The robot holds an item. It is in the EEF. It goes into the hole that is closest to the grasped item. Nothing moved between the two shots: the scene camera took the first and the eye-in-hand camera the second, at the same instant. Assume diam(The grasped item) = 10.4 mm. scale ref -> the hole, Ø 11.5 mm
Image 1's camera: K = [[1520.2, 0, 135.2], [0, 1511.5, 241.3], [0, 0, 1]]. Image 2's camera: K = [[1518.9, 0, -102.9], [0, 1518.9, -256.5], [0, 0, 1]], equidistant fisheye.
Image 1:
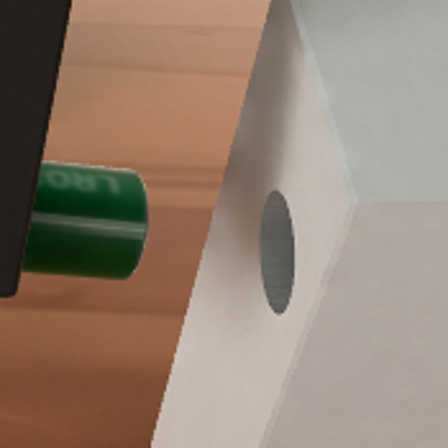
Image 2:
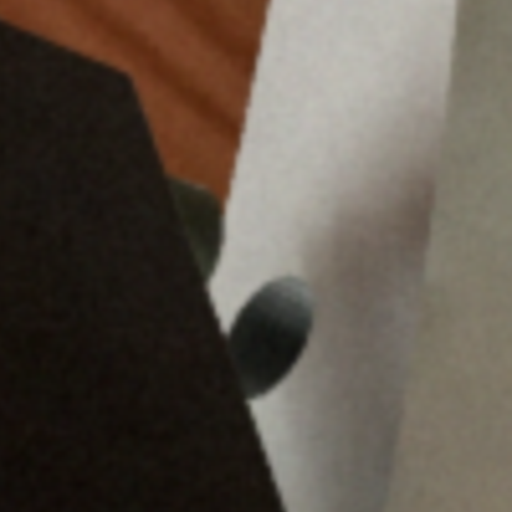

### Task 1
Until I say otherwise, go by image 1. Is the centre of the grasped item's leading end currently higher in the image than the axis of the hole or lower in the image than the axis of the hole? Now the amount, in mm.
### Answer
higher, 2.8 mm
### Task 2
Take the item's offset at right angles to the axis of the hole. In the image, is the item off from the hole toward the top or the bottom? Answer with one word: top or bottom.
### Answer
top
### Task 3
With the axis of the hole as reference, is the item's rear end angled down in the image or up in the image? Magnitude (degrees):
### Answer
up, 6 degrees
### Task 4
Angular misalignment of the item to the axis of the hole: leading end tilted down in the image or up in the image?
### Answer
down
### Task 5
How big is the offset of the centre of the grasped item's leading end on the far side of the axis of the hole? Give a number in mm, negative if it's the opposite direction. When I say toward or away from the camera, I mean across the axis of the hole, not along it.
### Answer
3.7
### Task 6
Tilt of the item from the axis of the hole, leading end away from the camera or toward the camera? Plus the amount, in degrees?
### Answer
away, 8 degrees
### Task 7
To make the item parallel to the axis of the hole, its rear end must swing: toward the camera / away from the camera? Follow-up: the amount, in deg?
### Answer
away, 8 degrees
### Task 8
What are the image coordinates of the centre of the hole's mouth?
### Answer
x=276, y=252
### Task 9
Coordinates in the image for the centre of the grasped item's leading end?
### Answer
x=131, y=225
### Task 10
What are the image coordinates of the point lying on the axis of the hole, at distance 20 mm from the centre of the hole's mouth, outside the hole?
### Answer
x=61, y=258
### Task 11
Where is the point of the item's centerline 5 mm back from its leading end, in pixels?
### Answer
x=80, y=220
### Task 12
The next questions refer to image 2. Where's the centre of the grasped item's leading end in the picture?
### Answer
x=186, y=250
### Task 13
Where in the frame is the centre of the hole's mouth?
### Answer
x=265, y=338
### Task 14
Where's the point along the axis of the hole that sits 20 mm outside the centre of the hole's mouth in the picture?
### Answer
x=77, y=238
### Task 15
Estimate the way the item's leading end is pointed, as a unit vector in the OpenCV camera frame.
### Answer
[0.86, 0.41, 0.29]
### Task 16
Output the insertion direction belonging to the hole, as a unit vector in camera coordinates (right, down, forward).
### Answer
[0.82, 0.54, 0.18]
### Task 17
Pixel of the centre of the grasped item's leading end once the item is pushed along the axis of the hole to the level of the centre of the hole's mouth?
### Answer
x=304, y=314
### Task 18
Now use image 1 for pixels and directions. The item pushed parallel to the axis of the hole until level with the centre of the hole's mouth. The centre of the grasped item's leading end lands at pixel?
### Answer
x=264, y=222
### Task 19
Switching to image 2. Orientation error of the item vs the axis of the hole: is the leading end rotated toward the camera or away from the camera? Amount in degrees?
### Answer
away, 5 degrees
